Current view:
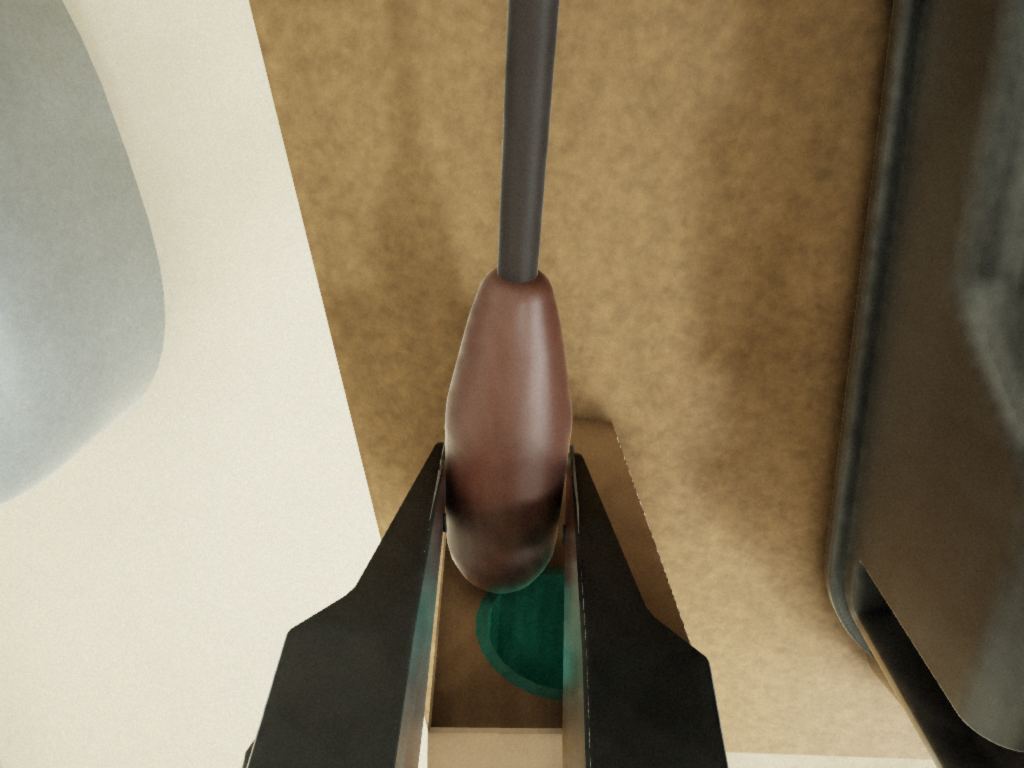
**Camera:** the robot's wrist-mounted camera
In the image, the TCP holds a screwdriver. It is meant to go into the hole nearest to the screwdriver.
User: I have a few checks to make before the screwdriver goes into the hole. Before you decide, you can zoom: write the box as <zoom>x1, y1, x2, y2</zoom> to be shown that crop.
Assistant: <zoom>160, 160, 720, 720</zoom>
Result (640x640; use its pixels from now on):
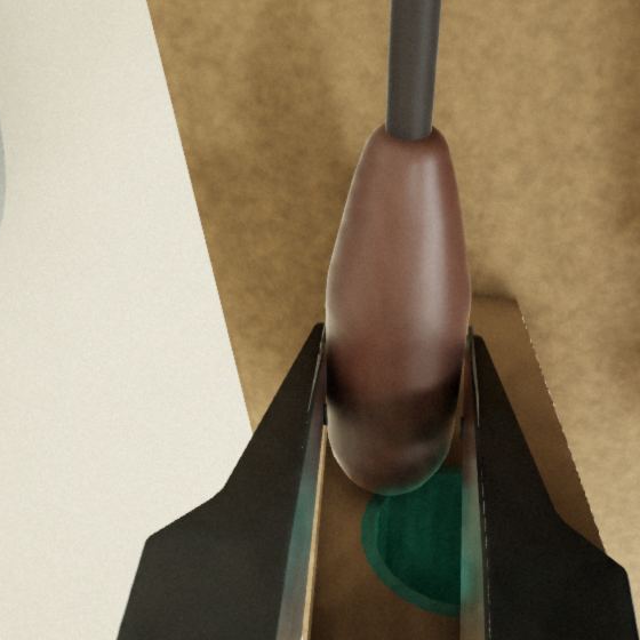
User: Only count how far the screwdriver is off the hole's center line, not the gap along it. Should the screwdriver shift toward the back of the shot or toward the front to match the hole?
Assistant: Toward the front
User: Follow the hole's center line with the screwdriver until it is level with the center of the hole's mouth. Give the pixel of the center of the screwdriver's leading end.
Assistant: x=387, y=474
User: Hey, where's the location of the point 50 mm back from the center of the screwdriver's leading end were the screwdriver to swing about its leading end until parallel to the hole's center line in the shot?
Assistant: x=414, y=116
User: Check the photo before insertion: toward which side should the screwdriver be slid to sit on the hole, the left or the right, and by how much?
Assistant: The right, 10 mm
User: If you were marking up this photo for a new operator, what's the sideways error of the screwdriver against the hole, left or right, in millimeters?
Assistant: Left, 10 mm
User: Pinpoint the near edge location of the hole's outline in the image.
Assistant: x=454, y=604
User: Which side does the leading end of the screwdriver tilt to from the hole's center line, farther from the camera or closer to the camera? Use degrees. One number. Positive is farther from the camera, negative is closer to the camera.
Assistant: 10
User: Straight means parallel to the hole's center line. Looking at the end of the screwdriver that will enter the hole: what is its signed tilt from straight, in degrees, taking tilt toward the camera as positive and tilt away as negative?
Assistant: -10°
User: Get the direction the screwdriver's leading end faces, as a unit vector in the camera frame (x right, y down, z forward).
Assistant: [-0.05, 0.80, 0.59]
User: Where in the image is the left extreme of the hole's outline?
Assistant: x=374, y=522
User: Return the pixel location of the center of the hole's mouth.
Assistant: x=457, y=532
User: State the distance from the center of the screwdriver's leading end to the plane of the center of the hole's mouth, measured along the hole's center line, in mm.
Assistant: 2 mm
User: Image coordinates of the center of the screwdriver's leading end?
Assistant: x=388, y=462
